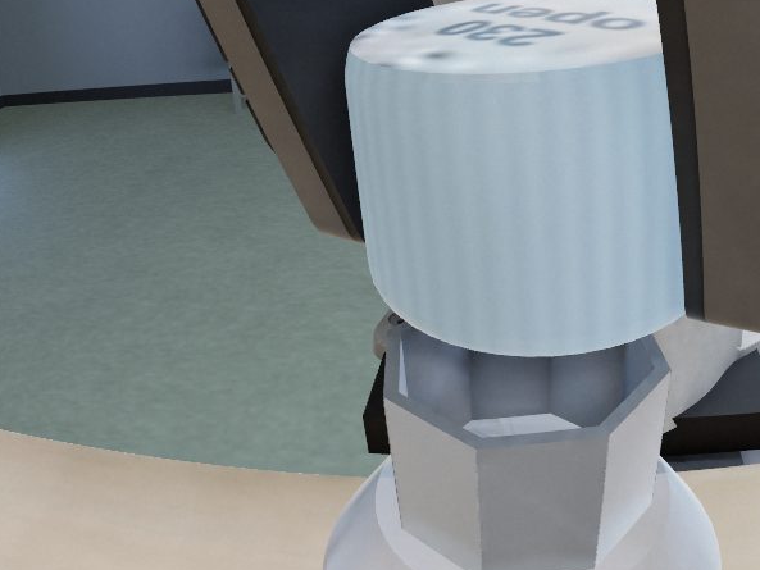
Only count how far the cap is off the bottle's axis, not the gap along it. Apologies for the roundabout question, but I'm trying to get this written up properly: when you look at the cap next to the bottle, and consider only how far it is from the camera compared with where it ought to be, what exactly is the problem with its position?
It's too far from the camera
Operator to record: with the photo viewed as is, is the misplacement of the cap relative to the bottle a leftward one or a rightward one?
Rightward
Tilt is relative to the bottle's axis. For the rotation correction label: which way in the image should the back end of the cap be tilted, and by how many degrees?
Right, 3°
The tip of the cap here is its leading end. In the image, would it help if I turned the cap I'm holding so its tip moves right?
No
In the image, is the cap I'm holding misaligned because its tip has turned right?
Yes
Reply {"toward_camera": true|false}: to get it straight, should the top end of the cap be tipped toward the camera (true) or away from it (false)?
{"toward_camera": false}
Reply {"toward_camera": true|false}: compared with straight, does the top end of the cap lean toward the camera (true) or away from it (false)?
{"toward_camera": true}
